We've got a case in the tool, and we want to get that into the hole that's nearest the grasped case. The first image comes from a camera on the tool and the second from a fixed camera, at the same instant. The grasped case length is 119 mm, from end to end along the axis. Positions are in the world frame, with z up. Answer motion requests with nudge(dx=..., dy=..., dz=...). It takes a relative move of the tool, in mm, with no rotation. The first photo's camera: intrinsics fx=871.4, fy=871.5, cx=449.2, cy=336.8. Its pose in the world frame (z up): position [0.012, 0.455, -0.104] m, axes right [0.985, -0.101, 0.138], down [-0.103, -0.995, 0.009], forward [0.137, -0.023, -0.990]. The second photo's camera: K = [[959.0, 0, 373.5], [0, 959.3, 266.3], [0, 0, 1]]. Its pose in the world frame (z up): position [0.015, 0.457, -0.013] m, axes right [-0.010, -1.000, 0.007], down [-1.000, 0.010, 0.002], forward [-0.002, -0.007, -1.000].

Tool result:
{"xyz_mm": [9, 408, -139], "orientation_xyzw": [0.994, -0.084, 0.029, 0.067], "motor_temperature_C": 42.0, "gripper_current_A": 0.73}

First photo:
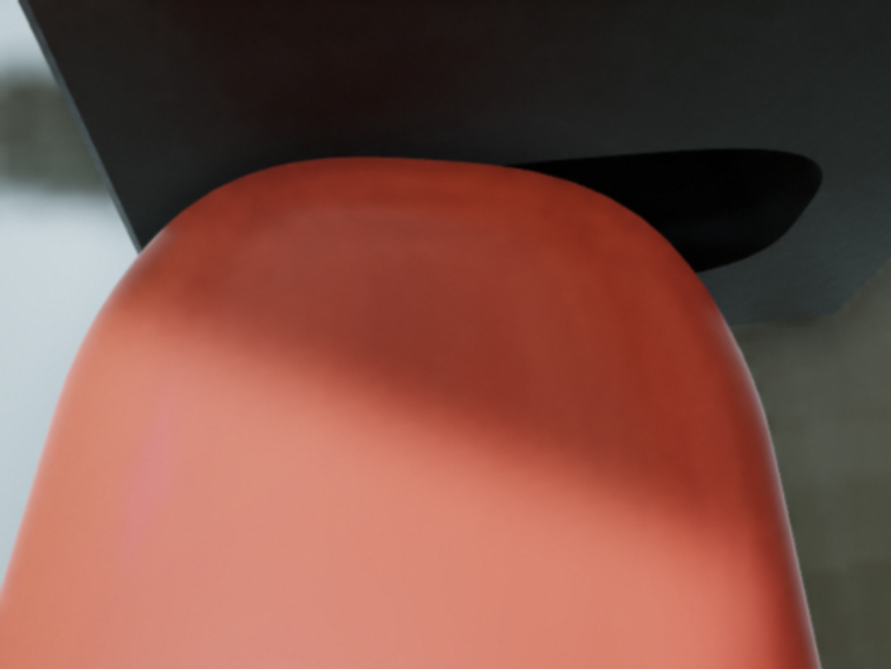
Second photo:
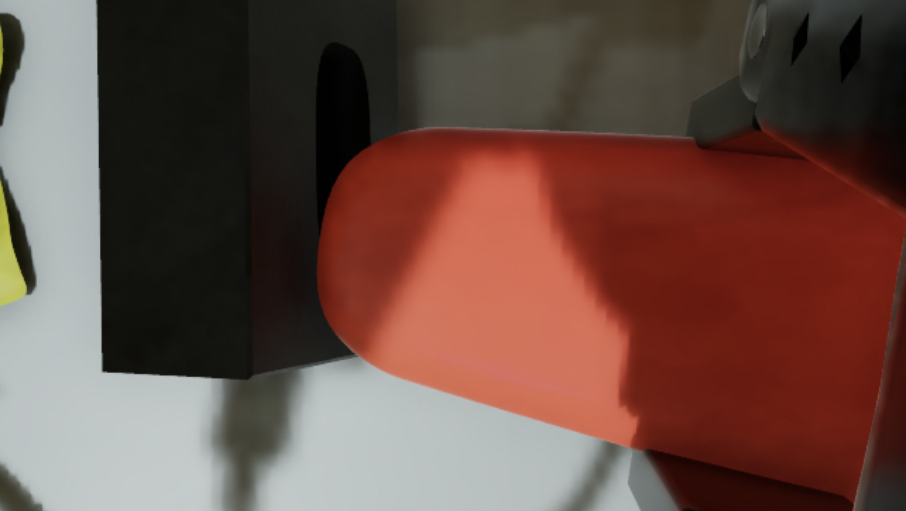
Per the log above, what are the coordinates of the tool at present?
[9, 408, -139]

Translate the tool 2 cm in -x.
nudge(dx=-20, dy=0, dz=0)
